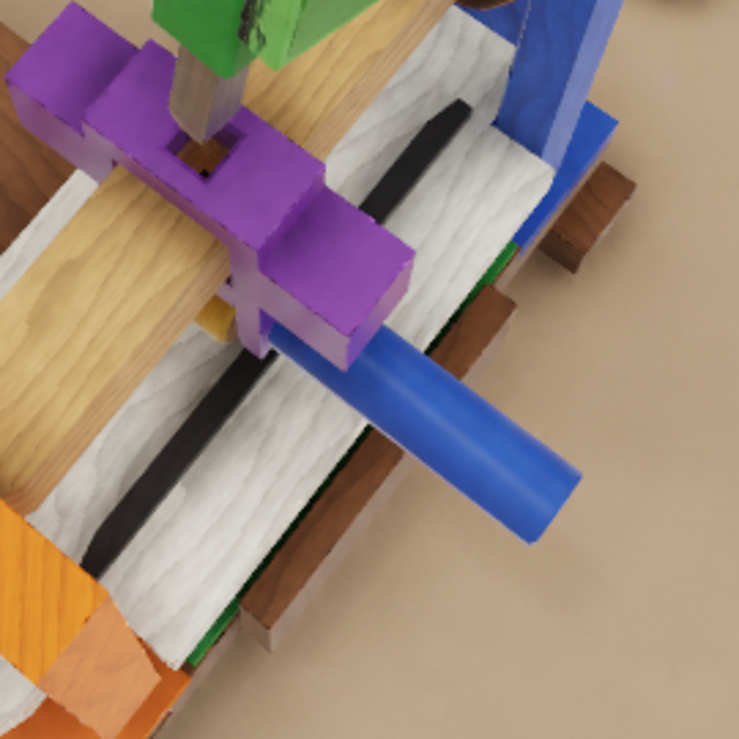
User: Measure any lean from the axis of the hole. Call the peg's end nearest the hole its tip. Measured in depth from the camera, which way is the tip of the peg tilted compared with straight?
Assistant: Toward the camera
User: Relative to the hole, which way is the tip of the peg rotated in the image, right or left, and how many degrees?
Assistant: Left, 10 degrees
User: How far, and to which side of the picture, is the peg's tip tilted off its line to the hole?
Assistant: 10° to the left
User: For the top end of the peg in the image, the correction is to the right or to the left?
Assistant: left
